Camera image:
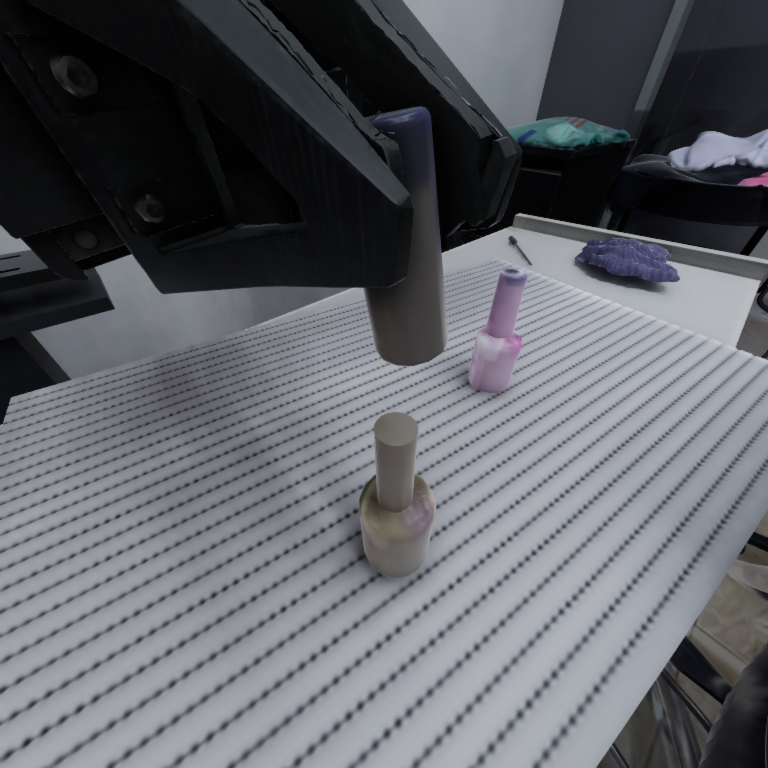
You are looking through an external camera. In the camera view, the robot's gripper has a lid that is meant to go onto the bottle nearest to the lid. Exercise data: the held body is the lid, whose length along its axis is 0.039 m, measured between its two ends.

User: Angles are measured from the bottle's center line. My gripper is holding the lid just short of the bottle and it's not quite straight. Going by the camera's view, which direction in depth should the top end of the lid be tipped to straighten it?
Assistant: Away from the camera
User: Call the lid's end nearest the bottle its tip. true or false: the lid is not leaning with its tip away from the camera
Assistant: false
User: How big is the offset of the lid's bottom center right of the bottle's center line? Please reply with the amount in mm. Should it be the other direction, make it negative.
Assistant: 3.0
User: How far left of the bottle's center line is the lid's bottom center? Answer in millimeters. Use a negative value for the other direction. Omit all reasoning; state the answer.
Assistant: -3.0
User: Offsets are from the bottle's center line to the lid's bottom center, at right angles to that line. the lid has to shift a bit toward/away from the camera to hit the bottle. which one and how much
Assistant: toward, 1.9 mm
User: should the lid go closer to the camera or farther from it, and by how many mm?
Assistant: closer to the camera, 1.9 mm
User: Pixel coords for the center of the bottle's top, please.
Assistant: [396, 428]
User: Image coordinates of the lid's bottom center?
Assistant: [412, 345]
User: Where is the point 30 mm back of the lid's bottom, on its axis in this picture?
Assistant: [389, 187]
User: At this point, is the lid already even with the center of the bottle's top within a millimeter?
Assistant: no
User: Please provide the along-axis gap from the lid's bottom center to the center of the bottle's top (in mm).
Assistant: 25.1 mm
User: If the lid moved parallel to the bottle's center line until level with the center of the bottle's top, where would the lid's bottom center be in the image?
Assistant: [407, 423]
